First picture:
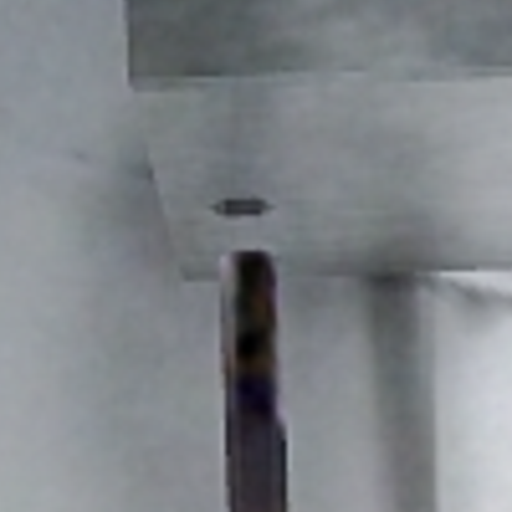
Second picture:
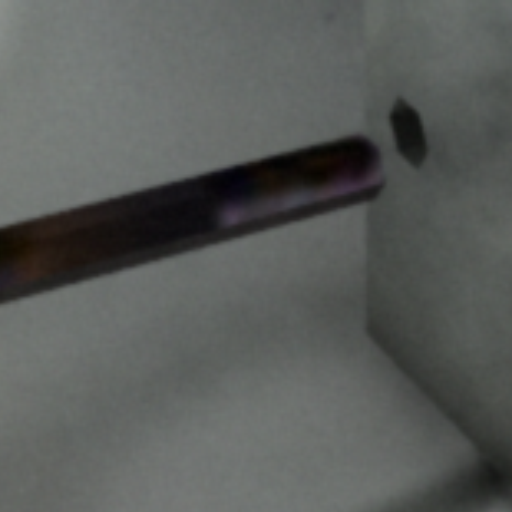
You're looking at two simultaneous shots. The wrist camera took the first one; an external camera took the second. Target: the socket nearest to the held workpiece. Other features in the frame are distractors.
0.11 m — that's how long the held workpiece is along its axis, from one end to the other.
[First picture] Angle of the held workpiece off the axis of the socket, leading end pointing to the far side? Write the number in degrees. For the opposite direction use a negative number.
+4

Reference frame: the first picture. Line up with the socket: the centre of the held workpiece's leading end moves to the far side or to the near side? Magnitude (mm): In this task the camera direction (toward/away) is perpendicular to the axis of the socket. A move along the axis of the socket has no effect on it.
Near side, 1.6 mm

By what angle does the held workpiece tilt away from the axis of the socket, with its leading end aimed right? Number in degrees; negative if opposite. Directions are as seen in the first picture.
0

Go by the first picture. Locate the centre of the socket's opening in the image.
[242, 207]

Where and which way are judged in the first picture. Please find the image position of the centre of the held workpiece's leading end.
[248, 258]

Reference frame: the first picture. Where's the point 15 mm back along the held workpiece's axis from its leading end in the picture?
[254, 422]

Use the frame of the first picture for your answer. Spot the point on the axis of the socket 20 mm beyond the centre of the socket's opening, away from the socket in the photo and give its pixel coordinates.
[250, 432]

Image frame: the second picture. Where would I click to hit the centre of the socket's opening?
[408, 133]

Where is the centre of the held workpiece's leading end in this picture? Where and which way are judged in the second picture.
[369, 166]

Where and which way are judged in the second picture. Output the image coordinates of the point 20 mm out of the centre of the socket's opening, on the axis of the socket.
[195, 204]

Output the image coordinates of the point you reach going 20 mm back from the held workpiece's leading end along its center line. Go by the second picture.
[153, 224]

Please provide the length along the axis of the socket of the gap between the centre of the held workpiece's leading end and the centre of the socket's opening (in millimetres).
4.1 mm

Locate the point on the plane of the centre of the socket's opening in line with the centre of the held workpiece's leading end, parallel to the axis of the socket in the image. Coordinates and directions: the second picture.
[410, 151]

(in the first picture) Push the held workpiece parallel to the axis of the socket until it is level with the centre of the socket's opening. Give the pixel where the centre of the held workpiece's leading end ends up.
[246, 212]

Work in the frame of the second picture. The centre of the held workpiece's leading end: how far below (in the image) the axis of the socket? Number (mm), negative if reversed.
+1.5

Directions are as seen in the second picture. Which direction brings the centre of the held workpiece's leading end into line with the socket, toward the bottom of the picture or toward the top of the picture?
Up
